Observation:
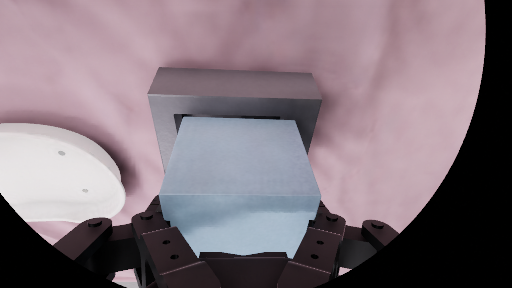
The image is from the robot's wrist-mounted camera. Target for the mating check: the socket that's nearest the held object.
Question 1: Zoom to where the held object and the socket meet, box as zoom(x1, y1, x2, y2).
zoom(120, 48, 360, 288)
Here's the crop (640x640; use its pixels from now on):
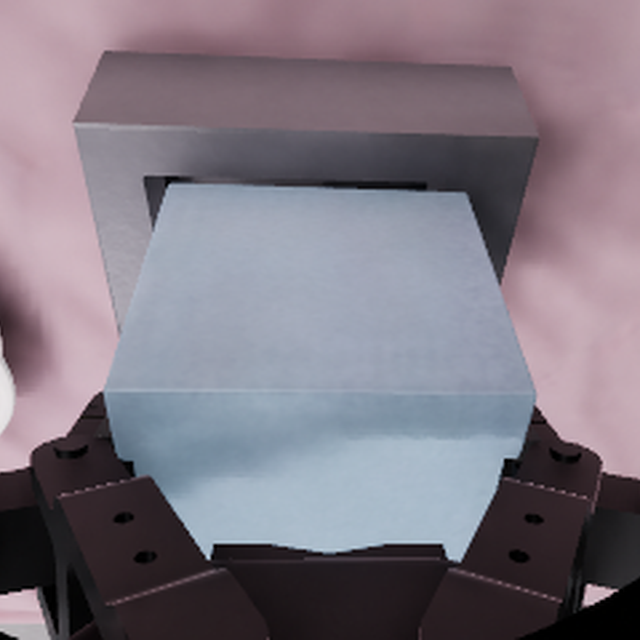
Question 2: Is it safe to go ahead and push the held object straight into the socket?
No. Swing the held object's back end 8° away from the camera, pivoting on its leading end. Shift the held object 5 mm left. Then slide it straight in.
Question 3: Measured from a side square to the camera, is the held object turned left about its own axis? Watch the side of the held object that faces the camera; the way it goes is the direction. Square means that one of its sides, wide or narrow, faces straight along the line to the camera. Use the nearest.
no
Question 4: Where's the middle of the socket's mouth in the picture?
(295, 288)
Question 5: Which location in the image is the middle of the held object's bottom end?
(314, 305)
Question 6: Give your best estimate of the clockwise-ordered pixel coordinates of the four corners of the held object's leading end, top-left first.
(169, 180), (467, 190), (431, 404), (187, 402)
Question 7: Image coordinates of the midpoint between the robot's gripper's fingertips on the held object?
(317, 410)
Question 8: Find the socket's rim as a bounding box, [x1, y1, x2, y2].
[142, 175, 445, 374]
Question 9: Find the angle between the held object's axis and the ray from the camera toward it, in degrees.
38°
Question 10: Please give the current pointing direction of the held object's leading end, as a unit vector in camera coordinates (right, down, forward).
[-0.06, -0.56, 0.83]
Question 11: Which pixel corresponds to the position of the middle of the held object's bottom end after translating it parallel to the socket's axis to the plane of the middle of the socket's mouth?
(314, 289)
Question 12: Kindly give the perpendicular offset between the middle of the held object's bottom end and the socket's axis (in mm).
5 mm
